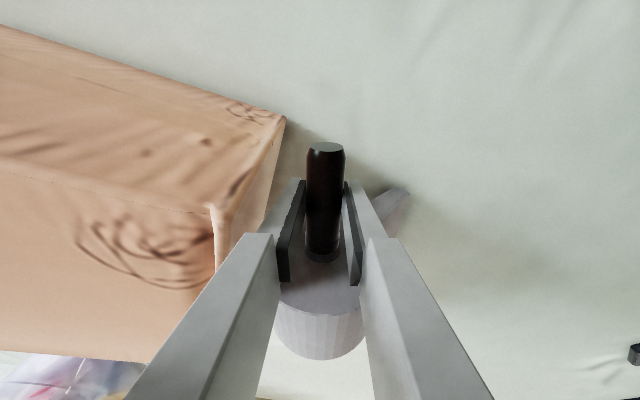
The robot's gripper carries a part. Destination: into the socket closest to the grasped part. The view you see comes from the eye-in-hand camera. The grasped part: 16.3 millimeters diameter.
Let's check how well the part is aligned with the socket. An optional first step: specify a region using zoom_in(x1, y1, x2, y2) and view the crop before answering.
zoom_in(210, 120, 410, 320)
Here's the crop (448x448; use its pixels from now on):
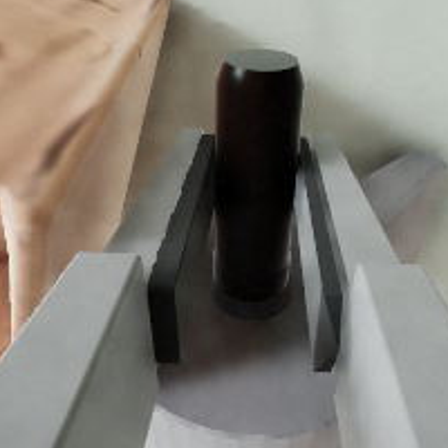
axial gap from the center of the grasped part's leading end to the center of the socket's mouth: 7.5 mm
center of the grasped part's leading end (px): [251, 273]
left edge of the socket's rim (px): [210, 283]
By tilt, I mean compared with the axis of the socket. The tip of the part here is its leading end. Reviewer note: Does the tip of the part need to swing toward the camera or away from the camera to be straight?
The tip needs to swing 2° away from the camera.
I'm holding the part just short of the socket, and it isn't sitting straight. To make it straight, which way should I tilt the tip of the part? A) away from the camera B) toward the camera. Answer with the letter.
A
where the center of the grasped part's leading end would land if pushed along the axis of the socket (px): [250, 296]
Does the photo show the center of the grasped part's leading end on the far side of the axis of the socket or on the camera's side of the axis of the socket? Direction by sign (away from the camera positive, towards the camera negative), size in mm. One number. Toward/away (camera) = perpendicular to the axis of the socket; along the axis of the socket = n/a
-3.2
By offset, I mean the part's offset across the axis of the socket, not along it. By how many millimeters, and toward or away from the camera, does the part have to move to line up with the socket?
3.2 mm away from the camera.
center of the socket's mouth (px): [252, 285]
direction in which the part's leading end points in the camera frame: [-0.03, 0.84, 0.53]
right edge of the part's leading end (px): [288, 274]
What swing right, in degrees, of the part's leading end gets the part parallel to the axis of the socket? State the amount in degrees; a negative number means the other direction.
0
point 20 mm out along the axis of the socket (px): [255, 219]
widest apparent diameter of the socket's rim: 85 px
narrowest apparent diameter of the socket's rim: 65 px
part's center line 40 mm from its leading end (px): [259, 100]
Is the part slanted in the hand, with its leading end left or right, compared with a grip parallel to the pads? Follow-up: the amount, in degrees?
left, 1°
